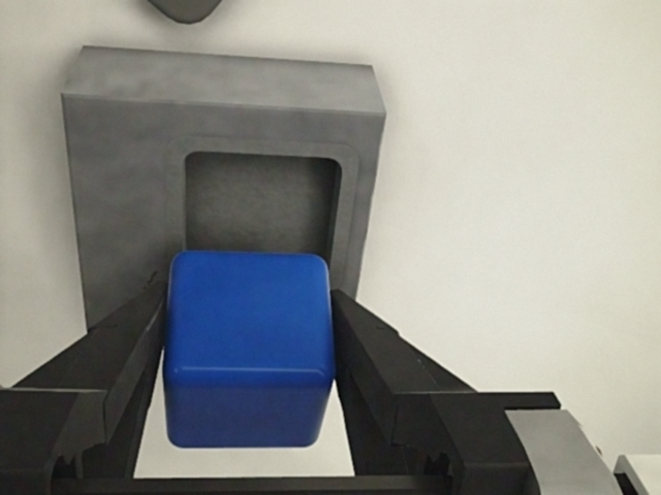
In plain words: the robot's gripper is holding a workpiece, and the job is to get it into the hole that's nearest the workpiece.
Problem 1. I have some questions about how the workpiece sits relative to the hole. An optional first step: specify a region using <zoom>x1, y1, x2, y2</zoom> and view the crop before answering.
<zoom>80, 50, 480, 450</zoom>
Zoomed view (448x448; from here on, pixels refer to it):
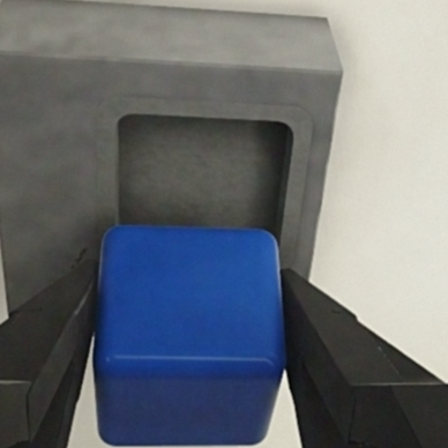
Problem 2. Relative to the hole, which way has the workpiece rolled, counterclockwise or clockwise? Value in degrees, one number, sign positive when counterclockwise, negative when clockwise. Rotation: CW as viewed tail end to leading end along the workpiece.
0
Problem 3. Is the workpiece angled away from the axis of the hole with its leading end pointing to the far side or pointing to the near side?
Near side
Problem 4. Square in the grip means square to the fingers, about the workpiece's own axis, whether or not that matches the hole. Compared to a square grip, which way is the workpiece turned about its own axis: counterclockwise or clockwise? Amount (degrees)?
Clockwise, 1°
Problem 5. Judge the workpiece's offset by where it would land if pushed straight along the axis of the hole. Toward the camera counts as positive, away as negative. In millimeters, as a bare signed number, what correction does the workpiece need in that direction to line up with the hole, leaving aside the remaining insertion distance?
19.9
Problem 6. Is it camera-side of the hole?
No.
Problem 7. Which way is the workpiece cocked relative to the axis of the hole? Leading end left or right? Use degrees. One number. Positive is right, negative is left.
0
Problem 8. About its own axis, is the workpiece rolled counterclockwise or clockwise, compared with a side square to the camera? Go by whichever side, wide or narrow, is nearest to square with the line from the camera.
Clockwise
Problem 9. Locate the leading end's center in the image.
(187, 270)
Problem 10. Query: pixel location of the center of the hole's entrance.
(201, 191)
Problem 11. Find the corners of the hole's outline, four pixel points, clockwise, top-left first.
(114, 112), (296, 122), (277, 260), (115, 255)
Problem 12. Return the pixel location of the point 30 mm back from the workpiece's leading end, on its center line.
(187, 376)
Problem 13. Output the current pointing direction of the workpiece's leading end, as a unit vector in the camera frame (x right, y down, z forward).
[-0.07, -0.78, 0.63]
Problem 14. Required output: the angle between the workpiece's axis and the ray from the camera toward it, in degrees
54°
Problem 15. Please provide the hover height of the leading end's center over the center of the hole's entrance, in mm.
5.9 mm
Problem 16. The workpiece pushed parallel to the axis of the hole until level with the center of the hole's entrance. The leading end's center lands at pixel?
(187, 255)
